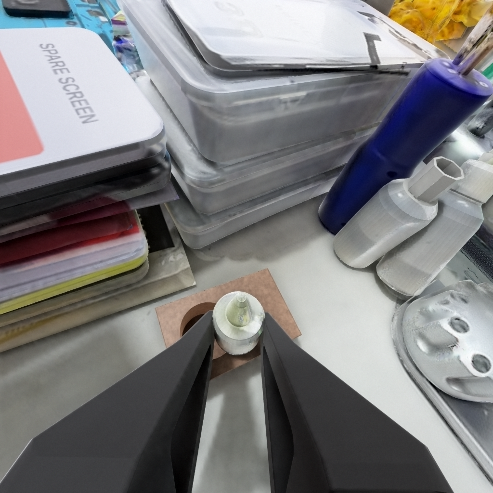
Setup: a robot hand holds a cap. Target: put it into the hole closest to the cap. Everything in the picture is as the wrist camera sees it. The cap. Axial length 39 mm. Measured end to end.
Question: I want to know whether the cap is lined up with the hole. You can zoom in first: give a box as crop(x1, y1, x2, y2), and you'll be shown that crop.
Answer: crop(170, 260, 340, 430)
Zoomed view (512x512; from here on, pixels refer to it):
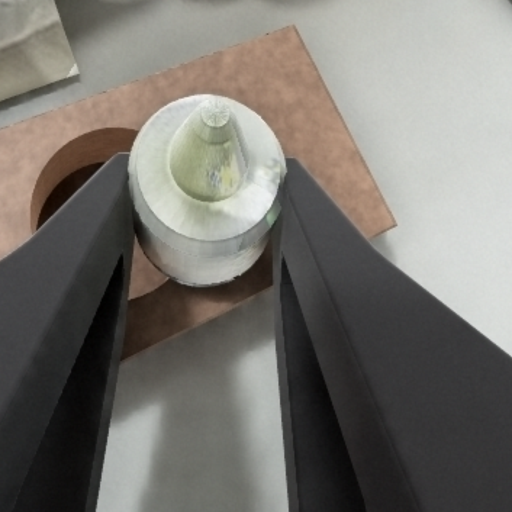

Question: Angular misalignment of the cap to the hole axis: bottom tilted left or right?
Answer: Right

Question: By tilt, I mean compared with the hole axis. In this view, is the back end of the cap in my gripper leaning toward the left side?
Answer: Yes

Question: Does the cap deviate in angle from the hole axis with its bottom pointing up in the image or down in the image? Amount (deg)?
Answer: 6° down

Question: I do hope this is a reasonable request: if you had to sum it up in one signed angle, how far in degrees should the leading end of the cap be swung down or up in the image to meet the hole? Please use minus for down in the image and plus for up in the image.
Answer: +6°

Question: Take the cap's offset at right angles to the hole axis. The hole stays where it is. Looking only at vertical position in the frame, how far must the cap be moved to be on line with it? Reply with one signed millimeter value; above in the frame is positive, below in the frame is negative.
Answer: +1 mm

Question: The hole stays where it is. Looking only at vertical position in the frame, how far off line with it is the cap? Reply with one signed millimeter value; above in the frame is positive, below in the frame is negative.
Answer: -1 mm
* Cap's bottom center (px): (201, 212)
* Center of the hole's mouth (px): (114, 209)
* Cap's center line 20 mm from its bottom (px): (204, 167)
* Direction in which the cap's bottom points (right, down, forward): [-0.06, 0.59, 0.80]

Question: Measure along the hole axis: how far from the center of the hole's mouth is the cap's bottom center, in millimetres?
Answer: Unclear from nearly end-on: roughly 5 to 19 mm. A look from the side would settle it.
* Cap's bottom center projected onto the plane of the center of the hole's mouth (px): (194, 220)
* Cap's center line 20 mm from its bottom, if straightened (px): (224, 184)
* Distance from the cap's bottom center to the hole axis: 14 mm
